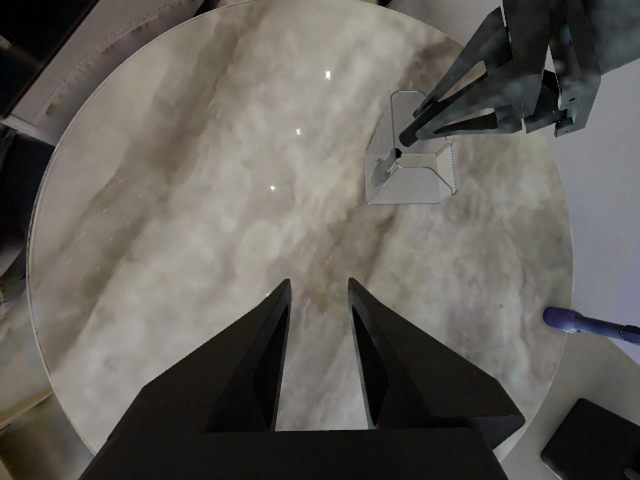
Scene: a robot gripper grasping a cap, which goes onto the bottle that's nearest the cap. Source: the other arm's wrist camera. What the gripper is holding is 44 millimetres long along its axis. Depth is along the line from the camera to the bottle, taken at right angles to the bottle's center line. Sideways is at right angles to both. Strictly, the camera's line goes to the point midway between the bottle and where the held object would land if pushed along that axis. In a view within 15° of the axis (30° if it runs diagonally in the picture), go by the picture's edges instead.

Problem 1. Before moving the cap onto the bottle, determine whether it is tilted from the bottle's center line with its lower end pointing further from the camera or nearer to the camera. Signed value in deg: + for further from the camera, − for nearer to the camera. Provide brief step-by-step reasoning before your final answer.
If it were straight, the cap would be seen about 41° from end-on
It's seen about 53° from end-on
Its upper end leans 53 - 41 = 12° further from the camera, so its lower end points nearer to the camera
Final answer: -12
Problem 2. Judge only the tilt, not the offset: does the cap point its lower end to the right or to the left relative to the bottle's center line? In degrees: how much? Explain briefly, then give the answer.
Lower end at (406, 139)
30 mm back along its center line: (427, 120)
If it were straight, that would be at (419, 120)
The difference has a component of 6.5 px to the right
At about 0.99 px/mm, that's 6.5 / 0.99 = 6.6 mm
Its upper end leans asin(6.6 / 30) = 13° that way, so its lower end points to the left
Final answer: 13° left
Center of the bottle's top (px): (395, 153)
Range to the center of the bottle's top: 28.8 cm
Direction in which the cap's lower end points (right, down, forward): [-0.30, 0.14, 0.94]
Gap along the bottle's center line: 24.6 mm
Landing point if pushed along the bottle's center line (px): (397, 151)
